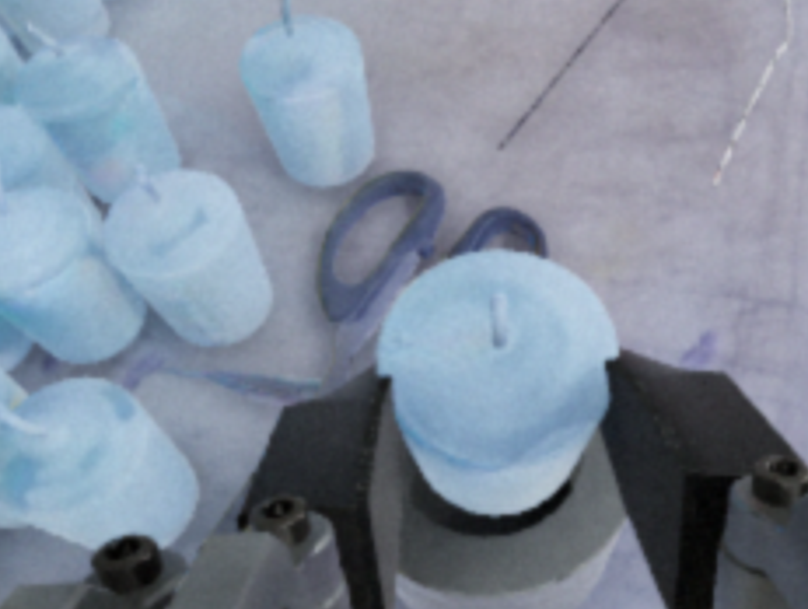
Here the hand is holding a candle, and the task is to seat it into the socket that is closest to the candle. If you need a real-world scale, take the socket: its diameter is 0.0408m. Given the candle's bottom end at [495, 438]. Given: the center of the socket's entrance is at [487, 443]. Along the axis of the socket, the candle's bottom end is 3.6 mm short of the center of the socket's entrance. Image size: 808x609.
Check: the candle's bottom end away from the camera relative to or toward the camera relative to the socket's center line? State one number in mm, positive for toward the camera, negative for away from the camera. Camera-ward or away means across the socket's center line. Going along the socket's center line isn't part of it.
1

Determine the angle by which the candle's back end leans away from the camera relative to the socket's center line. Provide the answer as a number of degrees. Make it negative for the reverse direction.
-4

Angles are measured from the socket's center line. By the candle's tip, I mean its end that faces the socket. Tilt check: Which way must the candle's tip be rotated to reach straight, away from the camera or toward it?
The tip must be rotated 4° toward the camera.

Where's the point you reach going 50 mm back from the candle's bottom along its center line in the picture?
[498, 321]

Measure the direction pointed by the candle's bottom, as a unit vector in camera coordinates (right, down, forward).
[0.01, 0.35, 0.94]

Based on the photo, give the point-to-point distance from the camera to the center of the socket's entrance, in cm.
15.7 cm

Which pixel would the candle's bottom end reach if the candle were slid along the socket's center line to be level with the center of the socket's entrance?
[496, 445]
